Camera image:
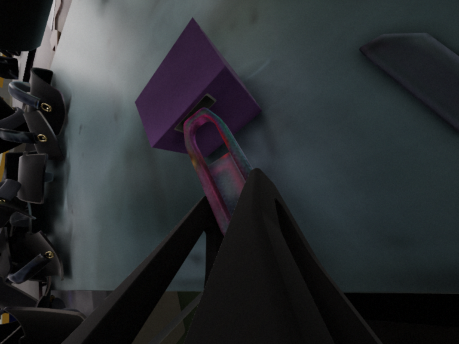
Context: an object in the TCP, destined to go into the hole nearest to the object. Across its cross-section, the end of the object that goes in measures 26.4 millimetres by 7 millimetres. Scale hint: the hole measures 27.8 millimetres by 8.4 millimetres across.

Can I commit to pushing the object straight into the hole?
Not yet. Roll the object 11° counterclockwise, as seen from its tail end. Then slide it straight in.
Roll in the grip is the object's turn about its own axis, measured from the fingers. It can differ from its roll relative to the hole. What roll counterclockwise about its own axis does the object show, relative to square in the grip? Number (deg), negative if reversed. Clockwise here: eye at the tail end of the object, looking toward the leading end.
-14
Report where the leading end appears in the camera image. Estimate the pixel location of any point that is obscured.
(196, 116)
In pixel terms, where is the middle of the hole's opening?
(194, 115)
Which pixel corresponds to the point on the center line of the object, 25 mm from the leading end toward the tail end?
(213, 150)
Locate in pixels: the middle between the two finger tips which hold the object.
(235, 190)
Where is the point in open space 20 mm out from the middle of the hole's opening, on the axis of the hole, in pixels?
(208, 141)
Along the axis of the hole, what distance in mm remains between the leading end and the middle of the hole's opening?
1.2 mm
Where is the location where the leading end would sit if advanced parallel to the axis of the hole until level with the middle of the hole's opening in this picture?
(195, 115)
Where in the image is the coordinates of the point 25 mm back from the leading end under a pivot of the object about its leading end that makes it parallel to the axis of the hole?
(213, 150)
